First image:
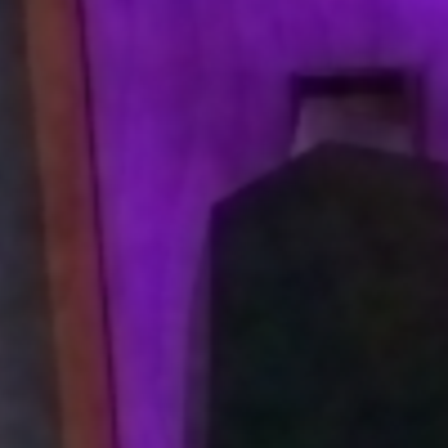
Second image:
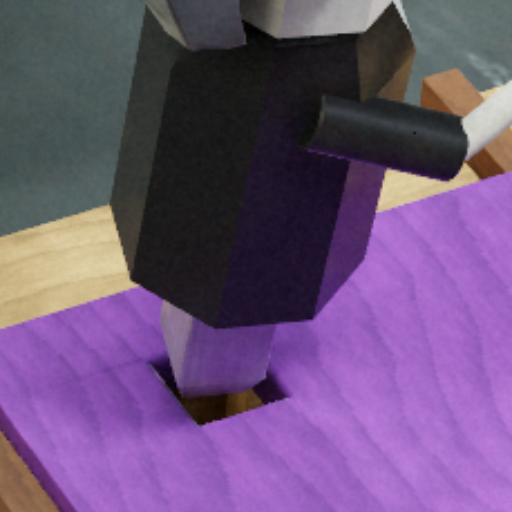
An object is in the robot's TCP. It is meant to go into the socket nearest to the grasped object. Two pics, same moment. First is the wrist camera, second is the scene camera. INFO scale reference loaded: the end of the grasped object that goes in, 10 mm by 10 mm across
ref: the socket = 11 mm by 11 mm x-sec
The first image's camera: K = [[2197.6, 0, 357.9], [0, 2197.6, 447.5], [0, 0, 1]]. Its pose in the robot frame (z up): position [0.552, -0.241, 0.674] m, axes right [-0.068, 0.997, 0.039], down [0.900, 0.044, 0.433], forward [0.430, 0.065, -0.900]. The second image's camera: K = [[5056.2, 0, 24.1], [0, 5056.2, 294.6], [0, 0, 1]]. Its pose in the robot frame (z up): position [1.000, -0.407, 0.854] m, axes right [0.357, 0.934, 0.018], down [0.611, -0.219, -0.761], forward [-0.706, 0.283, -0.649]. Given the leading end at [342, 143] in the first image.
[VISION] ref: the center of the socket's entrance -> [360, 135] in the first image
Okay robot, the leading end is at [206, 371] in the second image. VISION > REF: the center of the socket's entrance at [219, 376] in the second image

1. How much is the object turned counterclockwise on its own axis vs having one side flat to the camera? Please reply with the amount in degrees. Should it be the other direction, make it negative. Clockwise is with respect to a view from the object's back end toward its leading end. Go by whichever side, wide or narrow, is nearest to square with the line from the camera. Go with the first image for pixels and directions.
-17

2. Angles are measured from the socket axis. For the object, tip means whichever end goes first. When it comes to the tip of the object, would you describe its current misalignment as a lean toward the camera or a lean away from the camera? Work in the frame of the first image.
Toward

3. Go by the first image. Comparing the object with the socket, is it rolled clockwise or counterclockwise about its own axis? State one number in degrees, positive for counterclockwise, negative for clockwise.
-14
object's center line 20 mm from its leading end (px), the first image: [352, 260]
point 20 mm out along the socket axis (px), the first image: [370, 208]
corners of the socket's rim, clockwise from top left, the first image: [294, 75], [423, 71], [425, 194], [299, 198]
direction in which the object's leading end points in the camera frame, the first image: [-0.04, -0.60, 0.80]
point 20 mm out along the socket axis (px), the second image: [226, 239]
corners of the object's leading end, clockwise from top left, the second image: [163, 346], [234, 340], [250, 396], [179, 403]
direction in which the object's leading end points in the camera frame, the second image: [-0.11, 0.63, 0.77]
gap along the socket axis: 2 mm
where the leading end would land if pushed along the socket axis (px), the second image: [206, 381]
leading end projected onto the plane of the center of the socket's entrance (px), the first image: [342, 138]

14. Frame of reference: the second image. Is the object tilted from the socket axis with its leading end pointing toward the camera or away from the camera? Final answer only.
away

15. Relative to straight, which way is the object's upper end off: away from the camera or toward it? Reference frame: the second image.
Its upper end is off toward the camera.
